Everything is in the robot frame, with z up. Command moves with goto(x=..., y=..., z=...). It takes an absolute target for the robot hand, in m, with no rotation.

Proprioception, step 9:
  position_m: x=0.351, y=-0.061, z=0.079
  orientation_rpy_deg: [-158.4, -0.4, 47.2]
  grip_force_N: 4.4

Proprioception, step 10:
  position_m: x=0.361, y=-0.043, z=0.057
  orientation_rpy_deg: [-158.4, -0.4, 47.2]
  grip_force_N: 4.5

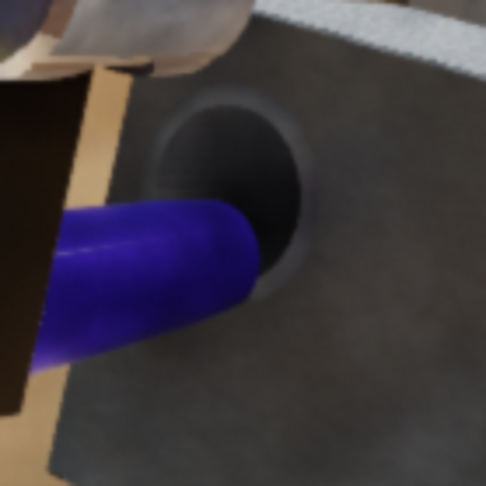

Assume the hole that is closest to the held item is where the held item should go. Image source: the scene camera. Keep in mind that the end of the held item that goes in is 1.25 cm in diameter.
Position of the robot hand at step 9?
x=0.351, y=-0.061, z=0.079
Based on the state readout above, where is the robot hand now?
x=0.361, y=-0.043, z=0.057
